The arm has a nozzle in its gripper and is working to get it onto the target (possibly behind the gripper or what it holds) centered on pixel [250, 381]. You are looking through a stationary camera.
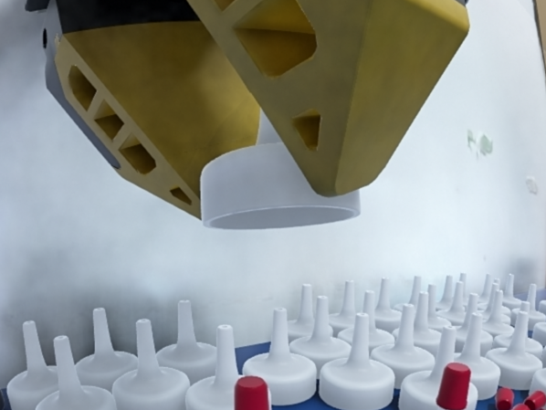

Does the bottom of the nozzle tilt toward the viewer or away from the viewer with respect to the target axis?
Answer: toward
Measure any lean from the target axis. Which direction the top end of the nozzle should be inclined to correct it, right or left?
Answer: It should be inclined to the right.
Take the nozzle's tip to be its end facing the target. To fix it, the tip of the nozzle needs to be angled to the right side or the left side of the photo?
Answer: It needs to be angled to the left side.
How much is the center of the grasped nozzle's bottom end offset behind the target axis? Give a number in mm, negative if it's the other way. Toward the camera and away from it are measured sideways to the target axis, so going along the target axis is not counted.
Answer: +5
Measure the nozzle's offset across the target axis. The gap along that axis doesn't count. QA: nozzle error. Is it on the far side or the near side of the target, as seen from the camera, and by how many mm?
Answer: Far side, 5 mm
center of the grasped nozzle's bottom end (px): [281, 219]
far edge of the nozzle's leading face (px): [279, 228]
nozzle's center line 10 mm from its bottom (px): [279, 172]
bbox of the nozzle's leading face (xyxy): [202, 205, 361, 230]
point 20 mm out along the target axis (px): [249, 286]
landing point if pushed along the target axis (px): [278, 371]
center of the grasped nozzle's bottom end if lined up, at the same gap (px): [250, 219]
